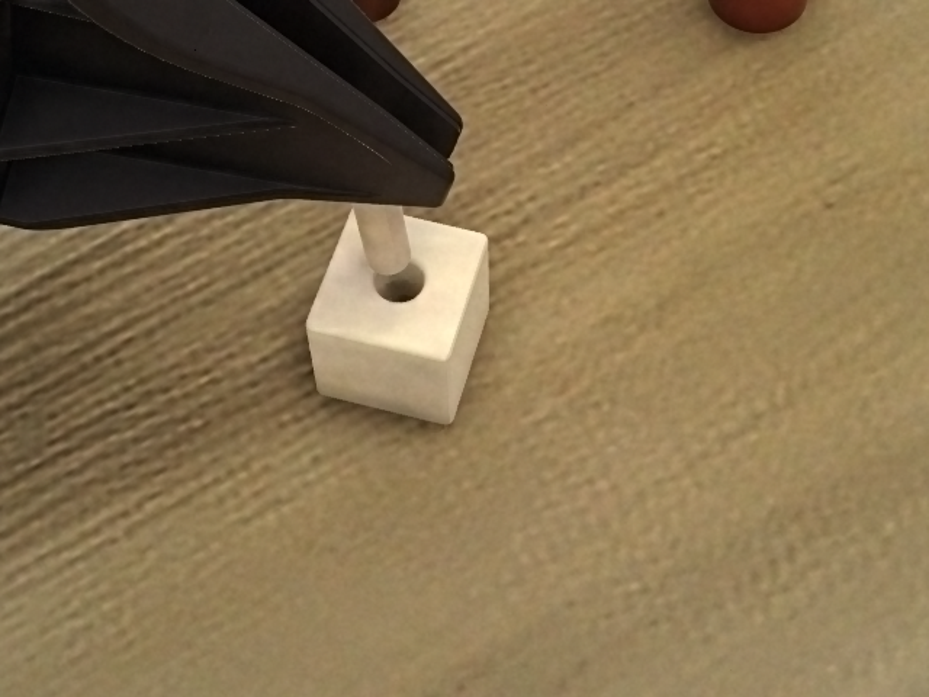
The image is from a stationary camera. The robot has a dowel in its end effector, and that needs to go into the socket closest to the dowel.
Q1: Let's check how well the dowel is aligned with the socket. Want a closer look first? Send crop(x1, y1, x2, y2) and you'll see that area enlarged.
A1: crop(310, 170, 480, 340)
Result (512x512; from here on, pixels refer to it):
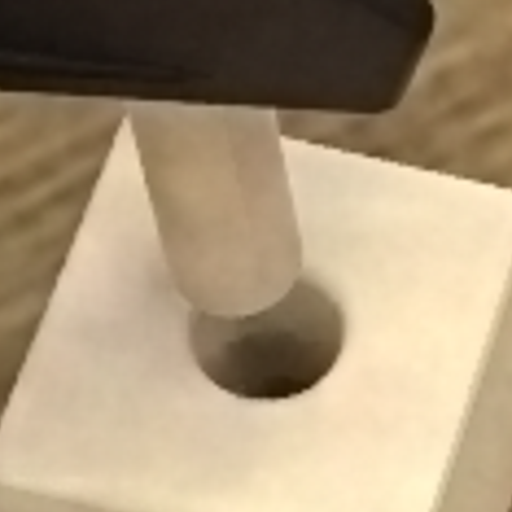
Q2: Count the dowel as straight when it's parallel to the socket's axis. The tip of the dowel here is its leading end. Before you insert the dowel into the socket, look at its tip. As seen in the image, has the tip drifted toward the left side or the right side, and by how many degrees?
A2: The right side, 4 degrees
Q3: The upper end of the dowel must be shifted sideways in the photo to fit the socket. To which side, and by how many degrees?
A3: Right, 4°
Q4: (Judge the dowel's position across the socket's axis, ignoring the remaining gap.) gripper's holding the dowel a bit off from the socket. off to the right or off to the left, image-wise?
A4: to the left
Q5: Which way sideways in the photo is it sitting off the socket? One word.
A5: left
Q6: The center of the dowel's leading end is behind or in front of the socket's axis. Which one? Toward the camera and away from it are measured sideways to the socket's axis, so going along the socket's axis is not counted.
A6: behind
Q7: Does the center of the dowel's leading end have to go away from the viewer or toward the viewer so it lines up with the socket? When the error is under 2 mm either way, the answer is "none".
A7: toward
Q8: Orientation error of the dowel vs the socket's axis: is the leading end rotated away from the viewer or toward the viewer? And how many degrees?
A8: away, 5°
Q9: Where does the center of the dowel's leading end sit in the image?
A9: (235, 258)
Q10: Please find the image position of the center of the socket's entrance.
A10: (266, 328)
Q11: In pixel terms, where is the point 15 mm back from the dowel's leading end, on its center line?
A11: (209, 147)
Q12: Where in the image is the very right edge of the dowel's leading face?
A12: (303, 250)
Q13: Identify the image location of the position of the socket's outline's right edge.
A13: (345, 320)
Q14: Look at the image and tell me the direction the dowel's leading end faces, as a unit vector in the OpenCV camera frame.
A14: [0.07, 0.42, 0.91]
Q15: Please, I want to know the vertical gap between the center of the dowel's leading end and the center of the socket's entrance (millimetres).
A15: 2.6 mm
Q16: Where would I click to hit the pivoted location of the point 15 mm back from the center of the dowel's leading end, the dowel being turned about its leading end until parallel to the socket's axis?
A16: (223, 129)
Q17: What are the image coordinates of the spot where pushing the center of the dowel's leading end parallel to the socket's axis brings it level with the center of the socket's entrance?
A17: (237, 280)
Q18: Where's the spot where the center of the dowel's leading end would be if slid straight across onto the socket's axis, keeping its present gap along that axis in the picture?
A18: (264, 306)
